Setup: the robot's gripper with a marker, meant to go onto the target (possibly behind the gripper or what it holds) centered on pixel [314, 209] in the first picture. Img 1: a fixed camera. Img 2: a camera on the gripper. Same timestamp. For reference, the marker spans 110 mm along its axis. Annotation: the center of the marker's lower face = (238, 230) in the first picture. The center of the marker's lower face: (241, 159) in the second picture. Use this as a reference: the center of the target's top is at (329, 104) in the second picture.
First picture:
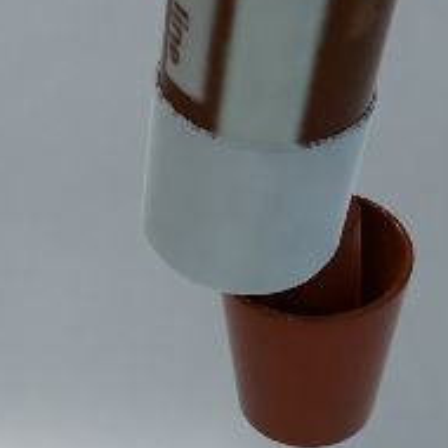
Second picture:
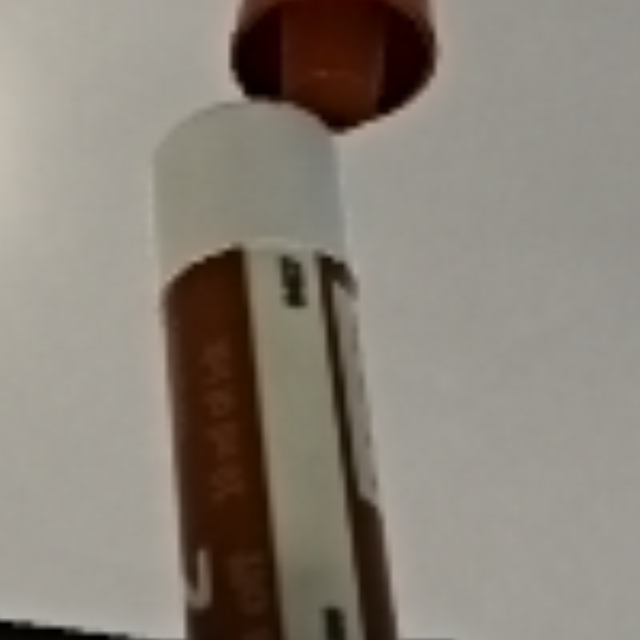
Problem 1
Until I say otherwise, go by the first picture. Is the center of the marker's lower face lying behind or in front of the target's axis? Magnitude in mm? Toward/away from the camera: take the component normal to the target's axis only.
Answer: 6 mm in front

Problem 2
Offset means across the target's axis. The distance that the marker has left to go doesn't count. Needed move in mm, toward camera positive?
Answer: -6 mm

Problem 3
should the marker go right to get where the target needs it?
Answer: yes

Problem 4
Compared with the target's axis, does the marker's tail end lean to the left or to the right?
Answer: right

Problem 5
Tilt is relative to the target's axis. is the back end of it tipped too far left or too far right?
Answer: right
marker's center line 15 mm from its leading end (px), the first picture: (261, 96)
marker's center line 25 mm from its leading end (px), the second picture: (264, 378)
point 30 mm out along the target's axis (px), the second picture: (315, 371)
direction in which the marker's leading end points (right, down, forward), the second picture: [0.02, -0.87, 0.50]
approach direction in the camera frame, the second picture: [0.16, -0.86, 0.48]
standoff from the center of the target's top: 3 mm
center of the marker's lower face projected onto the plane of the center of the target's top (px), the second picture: (243, 136)
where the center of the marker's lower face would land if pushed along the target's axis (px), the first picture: (238, 251)
